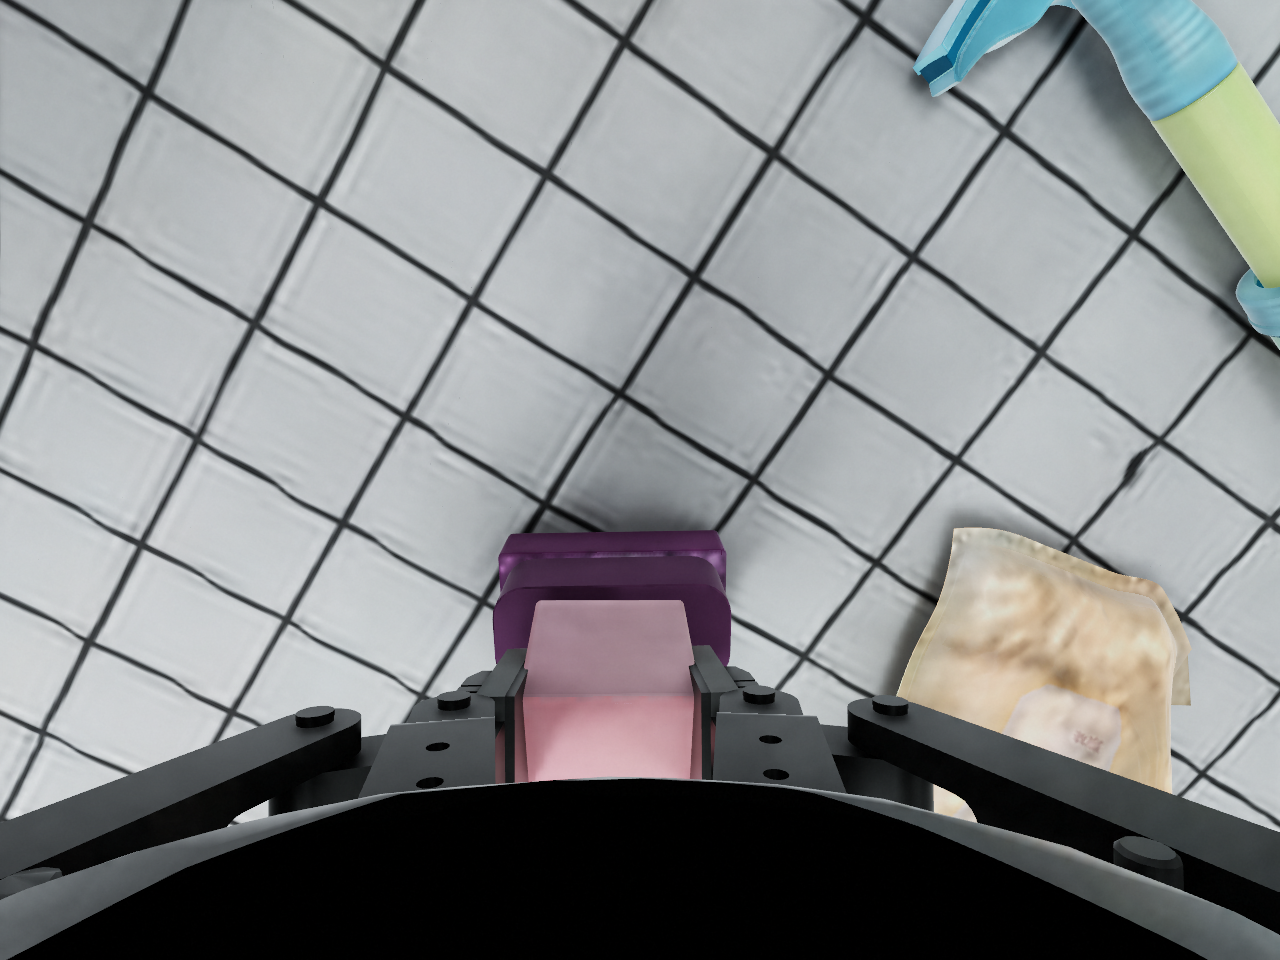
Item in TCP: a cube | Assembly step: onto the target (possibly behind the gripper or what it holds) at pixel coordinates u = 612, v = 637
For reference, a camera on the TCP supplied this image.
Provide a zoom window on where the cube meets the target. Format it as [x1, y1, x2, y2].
[310, 470, 770, 930]
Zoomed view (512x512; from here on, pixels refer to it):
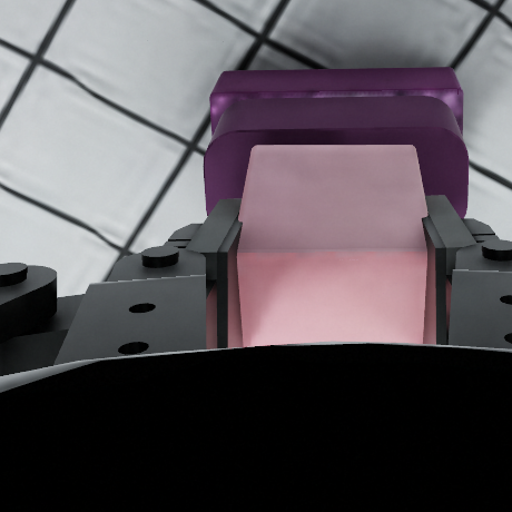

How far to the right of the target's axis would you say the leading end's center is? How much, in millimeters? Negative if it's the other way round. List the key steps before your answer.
Leading end at (333, 208), target at (336, 186)
Gap along the axis ≈ 12.9 mm
Pushed straight on, it lands at (334, 180)
Its miss has a component of 2.3 px to the left
Scale that way ≈ 4.45 px/mm
Offset = 2.3 / 4.45 = 0.5 mm
=> -0.5

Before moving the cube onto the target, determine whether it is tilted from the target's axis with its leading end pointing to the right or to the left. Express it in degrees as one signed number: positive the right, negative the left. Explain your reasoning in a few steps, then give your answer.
Leading end at (333, 208)
30 mm back along its center line: (333, 318)
If it were straight, that would be at (330, 298)
The difference has a component of 3.5 px to the right
At about 5.91 px/mm, that's 3.5 / 5.91 = 0.6 mm
Its rear end leans asin(0.6 / 30) = 1° that way, so its leading end points to the left
=> -1

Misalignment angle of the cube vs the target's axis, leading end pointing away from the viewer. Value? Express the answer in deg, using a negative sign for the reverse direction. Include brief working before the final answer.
Leading end at (333, 208)
30 mm back along its center line: (333, 318)
If it were straight, that would be at (330, 298)
The difference has a component of 21.3 px away from the viewer
At about 5.16 px/mm, that's 21.3 / 5.16 = 4.1 mm
Its rear end leans asin(4.1 / 30) = 8° that way, so its leading end points toward the viewer
=> -8

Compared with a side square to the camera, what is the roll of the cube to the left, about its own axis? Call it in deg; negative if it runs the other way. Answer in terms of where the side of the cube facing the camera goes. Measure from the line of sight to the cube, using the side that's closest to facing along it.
0

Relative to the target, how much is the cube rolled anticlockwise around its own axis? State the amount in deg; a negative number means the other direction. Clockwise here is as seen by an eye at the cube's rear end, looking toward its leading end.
-1

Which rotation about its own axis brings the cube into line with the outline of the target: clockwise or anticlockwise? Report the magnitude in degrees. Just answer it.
1° anticlockwise

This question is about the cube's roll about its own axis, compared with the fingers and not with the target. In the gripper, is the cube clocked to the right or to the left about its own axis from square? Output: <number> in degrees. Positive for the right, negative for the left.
1

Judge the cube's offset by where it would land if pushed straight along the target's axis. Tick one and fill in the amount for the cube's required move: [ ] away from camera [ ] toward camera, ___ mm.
Away from camera, 1.6 mm

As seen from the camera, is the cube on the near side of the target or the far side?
near

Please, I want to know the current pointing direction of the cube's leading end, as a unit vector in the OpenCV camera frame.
[-0.04, -0.37, 0.93]
